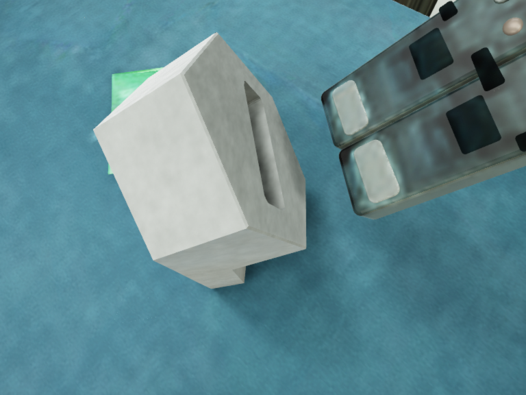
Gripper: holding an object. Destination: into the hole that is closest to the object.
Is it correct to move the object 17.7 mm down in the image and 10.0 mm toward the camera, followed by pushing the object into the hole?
No. That move goes the wrong way. Tilt the object's rear end 6° down in the image and 12° away from the camera, pivoting on its leading end. Shift the object 17.7 mm up in the image and 10.0 mm toward the camera. Then push it straight in.
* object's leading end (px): (342, 155)
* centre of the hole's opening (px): (263, 143)
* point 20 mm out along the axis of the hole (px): (307, 123)
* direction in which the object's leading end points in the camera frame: [-0.72, 0.37, 0.59]
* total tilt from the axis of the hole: 14°
